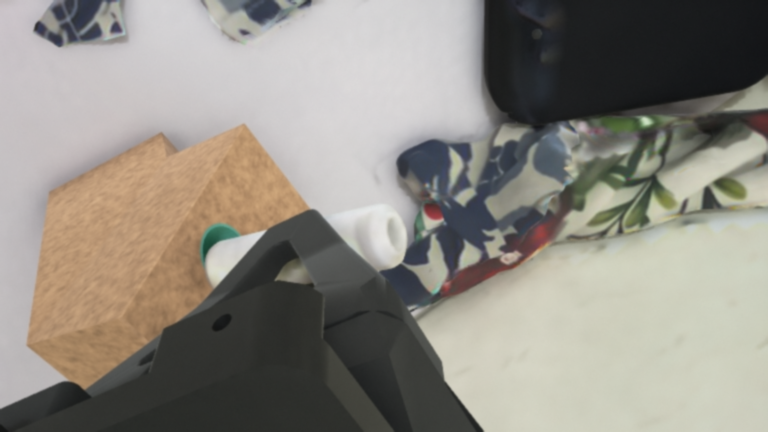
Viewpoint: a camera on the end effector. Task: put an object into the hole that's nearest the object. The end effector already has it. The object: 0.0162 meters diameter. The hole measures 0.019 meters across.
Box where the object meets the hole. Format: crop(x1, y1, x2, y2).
crop(120, 130, 420, 430)
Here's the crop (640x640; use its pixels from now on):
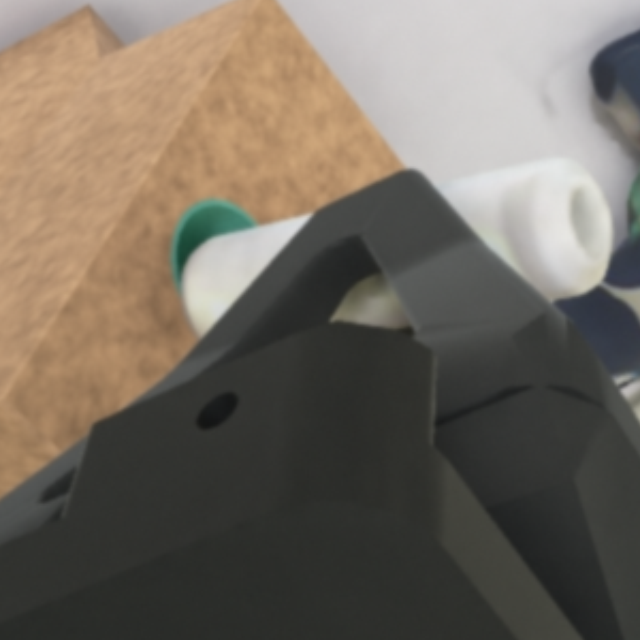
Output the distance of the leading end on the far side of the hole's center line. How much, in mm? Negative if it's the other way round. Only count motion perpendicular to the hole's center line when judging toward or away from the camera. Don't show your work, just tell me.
-7.7
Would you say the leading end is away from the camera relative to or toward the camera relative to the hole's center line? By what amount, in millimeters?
toward, 7.7 mm
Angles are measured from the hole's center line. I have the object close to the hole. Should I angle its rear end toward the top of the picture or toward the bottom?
Top
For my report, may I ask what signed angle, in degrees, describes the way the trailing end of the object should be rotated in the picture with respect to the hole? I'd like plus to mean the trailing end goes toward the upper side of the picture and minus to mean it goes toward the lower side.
+4°
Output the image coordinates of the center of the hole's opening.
(227,271)
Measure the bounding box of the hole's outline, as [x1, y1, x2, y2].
[176, 205, 275, 339]
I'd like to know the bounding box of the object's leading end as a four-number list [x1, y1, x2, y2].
[173, 246, 251, 353]
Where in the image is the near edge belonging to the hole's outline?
(180,285)
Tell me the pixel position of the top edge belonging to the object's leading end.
(199,246)
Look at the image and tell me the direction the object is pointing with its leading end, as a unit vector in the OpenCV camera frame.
[-0.85, 0.19, 0.48]
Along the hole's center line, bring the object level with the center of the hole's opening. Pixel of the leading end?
(197,304)
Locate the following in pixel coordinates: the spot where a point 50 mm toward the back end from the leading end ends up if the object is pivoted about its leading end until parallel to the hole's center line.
(523,204)
